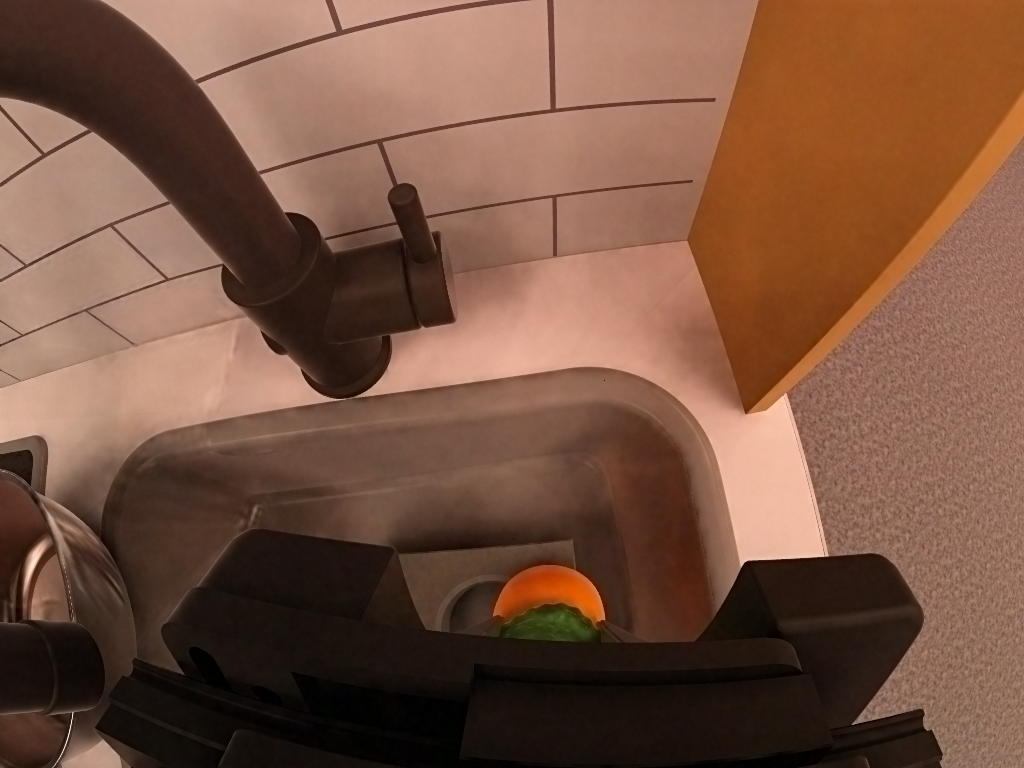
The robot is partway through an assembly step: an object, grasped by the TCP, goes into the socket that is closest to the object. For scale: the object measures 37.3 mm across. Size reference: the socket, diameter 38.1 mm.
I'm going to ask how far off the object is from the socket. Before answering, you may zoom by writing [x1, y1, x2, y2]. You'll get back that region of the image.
[390, 368, 790, 768]
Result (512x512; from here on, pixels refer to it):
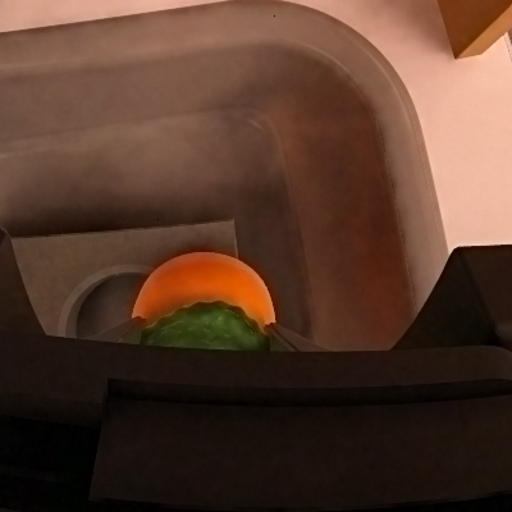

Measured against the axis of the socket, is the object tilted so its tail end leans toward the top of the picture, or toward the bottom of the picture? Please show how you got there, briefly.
Leading end at (204, 314)
20 mm back along its center line: (202, 338)
If it were straight, that would be at (204, 319)
The difference has a component of 19.7 px toward the bottom of the picture
At about 3.95 px/mm, that's 19.7 / 3.95 = 5.0 mm
Its tail end leans asin(5.0 / 20) = 14° that way, so its leading end points toward the top of the picture
Answer: Down

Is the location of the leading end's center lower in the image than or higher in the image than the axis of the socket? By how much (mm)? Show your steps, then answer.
Leading end at (204, 314), socket at (130, 337)
Gap along the axis ≈ 7.0 mm
Pushed straight in, it lands at (204, 312)
Its miss has a component of 24.5 px toward the top of the picture
Scale that way ≈ 3.41 px/mm
Offset = 24.5 / 3.41 = 7.2 mm
Answer: Higher, 7.2 mm

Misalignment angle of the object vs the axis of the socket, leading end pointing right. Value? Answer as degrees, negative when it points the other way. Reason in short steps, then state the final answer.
Leading end at (204, 314)
20 mm back along its center line: (202, 338)
If it were straight, that would be at (204, 319)
The difference has a component of 1.8 px left
At about 4.1 px/mm, that's 1.8 / 4.1 = 0.4 mm
Its tail end leans asin(0.4 / 20) = 1° that way, so its leading end points right
Answer: 1

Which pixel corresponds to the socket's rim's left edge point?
(64, 334)

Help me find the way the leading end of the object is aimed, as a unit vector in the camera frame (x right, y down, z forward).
[0.09, 0.12, 0.99]

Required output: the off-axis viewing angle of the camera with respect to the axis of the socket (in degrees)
8 degrees

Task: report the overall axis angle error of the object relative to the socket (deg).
15 degrees
